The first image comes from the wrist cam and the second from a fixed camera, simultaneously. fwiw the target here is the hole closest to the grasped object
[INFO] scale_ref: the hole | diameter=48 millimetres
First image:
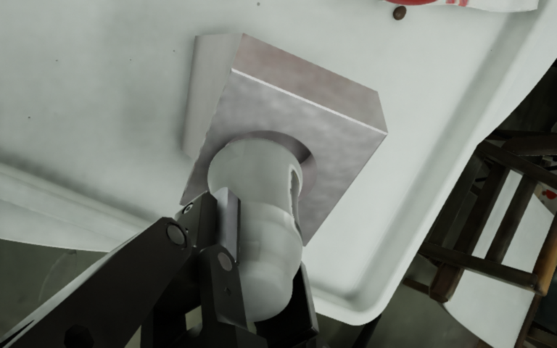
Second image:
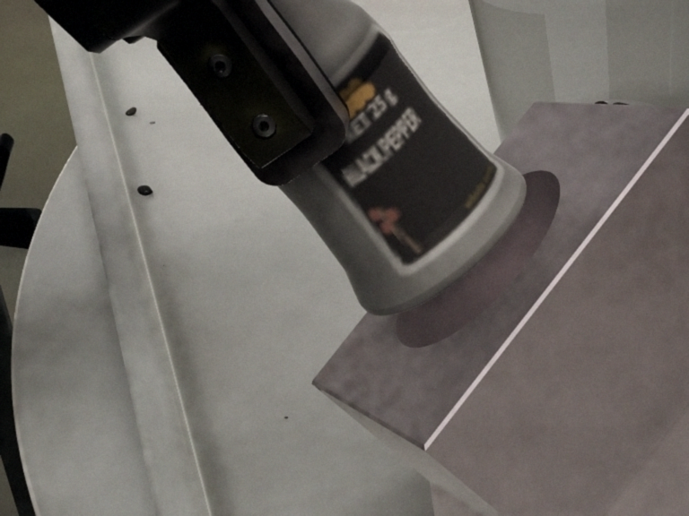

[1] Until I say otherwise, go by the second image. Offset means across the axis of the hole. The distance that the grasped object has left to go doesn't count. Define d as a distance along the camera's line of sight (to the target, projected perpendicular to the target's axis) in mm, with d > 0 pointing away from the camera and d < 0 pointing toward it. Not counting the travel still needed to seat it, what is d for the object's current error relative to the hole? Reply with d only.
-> 4
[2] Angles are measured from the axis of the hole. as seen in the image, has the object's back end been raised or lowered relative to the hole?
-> it's been raised.
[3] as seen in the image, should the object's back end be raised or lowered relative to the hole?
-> it should be lowered.
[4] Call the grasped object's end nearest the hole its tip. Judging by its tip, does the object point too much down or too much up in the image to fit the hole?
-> down
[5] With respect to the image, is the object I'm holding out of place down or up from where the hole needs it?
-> down
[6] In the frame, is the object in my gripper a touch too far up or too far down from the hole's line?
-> down
